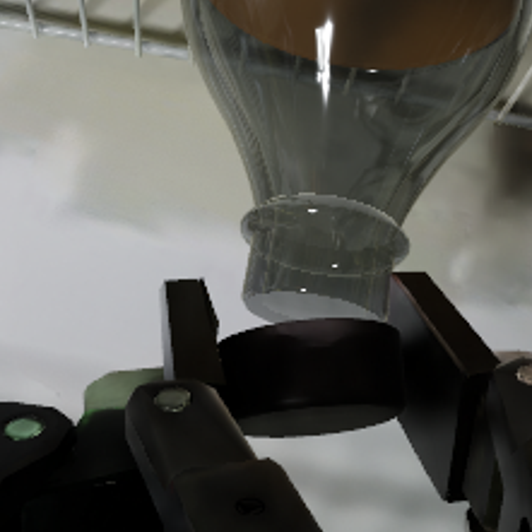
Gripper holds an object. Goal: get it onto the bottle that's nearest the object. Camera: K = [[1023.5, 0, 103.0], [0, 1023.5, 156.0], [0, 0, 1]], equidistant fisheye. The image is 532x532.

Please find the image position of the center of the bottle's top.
[311, 315]
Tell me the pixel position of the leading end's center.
[306, 343]
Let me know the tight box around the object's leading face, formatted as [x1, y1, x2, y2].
[211, 316, 399, 366]
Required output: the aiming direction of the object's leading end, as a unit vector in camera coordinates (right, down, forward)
[-0.02, -0.91, 0.42]
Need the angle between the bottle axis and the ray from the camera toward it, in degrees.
73.7°
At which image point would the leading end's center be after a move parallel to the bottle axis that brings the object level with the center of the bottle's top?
[312, 305]
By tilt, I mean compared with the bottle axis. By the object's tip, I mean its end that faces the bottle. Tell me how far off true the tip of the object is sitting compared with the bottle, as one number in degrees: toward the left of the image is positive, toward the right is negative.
14.7°
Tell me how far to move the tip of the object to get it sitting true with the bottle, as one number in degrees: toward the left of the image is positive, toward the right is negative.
-14.7°
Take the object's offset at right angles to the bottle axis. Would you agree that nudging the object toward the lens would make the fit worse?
Yes
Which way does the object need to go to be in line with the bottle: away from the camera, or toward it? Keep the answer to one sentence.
It needs to go away from the camera.
